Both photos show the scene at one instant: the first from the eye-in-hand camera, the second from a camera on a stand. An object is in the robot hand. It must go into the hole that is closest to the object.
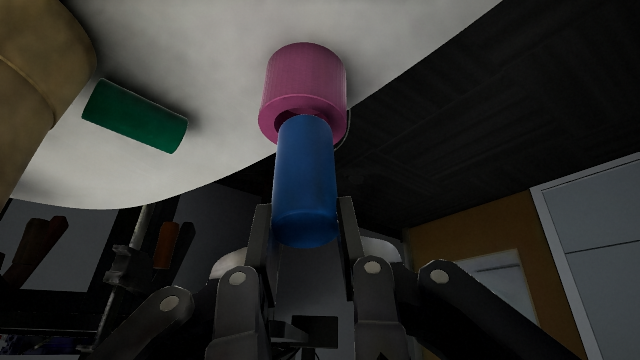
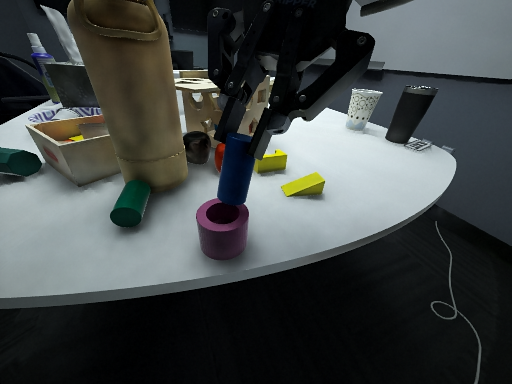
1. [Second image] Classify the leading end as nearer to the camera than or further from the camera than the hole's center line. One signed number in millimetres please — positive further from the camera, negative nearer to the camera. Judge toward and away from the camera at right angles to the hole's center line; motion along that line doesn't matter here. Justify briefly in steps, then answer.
The second image: leading end at (231, 198), hole at (223, 212)
The first image: leading end at (305, 135), hole at (302, 127)
Let g be the gap along the axis, d the offset away from the second image's camera, and s the offset to the right in the second image
s ≈ 8.6 mm
In the second image it looks 13.9 mm out along the axis: 0.76 g + 0.65 d - 0.02 s = 13.9
In the first image it looks 4.3 mm out along the axis: 0.78 g - 0.44 d - 0.44 s = 4.3
Solving: g = 13.6 mm, d = 5.7 mm
So: 5.7

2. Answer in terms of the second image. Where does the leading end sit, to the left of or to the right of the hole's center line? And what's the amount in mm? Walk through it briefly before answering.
Leading end at (231, 198), hole at (223, 212)
Gap along the axis ≈ 13.7 mm
Pushed straight in, it lands at (231, 208)
Its miss has a component of 8.5 px to the right
Scale that way ≈ 0.99 px/mm
Offset = 8.5 / 0.99 = 8.6 mm
So: 8.6 mm right

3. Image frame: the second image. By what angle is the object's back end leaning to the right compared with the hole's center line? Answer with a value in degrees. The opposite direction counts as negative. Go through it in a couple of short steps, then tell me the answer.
Leading end at (231, 198)
50 mm back along its center line: (241, 149)
If it were straight, that would be at (231, 150)
The difference has a component of 10.9 px to the right
At about 1.15 px/mm, that's 10.9 / 1.15 = 9.5 mm
Its back end leans asin(9.5 / 50) = 11° that way, so its leading end points to the left
So: 11

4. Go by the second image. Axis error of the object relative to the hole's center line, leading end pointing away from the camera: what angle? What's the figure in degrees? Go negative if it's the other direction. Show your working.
If it were straight, the object would be seen about 54° from end-on
It's seen about 62° from end-on
Its back end leans 62 - 54 = 8° further from the camera, so its leading end points nearer to the camera
So: -8

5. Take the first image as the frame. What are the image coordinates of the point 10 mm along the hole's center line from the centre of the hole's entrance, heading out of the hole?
(301, 140)

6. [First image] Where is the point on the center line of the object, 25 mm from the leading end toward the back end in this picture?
(305, 168)

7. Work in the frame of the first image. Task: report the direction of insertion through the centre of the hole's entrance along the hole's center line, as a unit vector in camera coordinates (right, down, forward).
[0.03, -0.87, 0.49]

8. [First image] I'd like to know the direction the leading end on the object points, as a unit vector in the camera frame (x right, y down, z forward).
[-0.04, -0.75, 0.66]

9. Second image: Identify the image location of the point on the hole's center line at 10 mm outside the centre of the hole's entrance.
(222, 204)

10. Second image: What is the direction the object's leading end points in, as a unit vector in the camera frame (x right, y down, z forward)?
[-0.24, 0.87, 0.42]

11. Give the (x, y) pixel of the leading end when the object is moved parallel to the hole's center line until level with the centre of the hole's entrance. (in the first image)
(306, 116)

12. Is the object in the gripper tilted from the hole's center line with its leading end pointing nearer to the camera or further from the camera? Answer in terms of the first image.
Further

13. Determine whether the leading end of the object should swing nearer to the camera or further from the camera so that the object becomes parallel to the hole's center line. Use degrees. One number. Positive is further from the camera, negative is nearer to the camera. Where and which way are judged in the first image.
-13

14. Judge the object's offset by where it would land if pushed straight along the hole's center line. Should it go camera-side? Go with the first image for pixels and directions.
No.

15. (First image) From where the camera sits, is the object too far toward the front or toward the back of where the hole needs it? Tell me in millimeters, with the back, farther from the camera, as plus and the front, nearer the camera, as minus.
-10.1 mm
